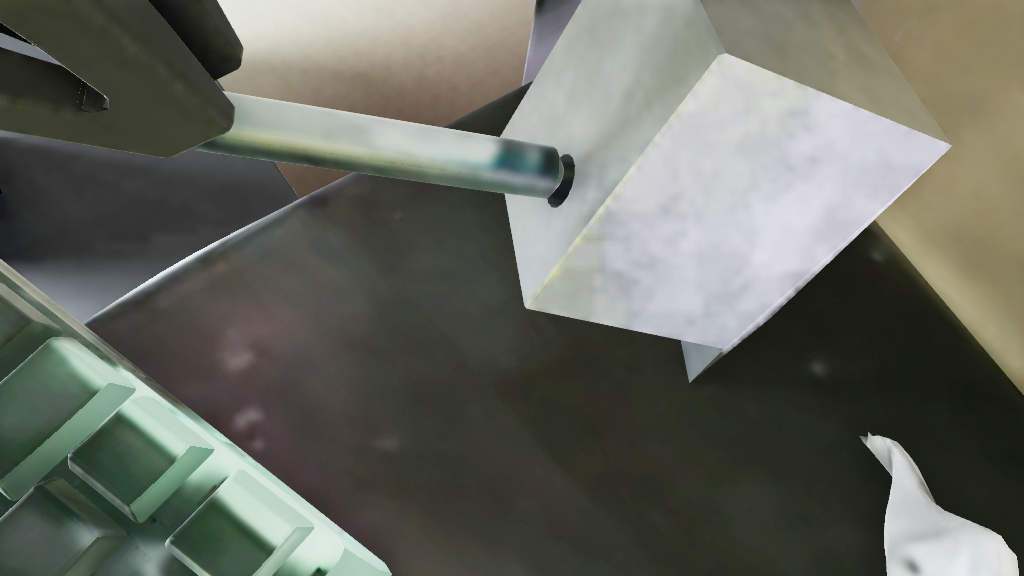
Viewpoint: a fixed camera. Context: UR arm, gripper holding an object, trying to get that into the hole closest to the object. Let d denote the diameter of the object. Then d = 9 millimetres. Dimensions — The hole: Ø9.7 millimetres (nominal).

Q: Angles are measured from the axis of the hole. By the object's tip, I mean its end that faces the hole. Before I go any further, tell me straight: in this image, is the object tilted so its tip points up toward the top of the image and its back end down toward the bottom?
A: Yes
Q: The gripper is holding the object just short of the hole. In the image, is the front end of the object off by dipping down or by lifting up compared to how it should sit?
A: up
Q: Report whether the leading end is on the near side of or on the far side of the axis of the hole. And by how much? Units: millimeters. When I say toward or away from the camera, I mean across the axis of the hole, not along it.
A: near side, 2.5 mm
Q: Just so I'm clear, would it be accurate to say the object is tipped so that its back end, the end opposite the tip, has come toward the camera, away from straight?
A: No
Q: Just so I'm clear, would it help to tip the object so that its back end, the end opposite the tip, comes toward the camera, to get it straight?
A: Yes
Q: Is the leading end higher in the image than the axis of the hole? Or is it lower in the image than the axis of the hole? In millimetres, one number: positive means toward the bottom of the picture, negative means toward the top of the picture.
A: -1.0
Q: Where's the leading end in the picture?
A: (558, 174)
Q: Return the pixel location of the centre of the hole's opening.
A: (560, 180)
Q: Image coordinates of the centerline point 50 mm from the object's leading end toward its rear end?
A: (256, 128)
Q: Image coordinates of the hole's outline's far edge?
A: (548, 177)
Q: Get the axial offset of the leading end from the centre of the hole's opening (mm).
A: 1.9 mm
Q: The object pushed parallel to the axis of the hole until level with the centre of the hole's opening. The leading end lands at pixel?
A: (568, 177)
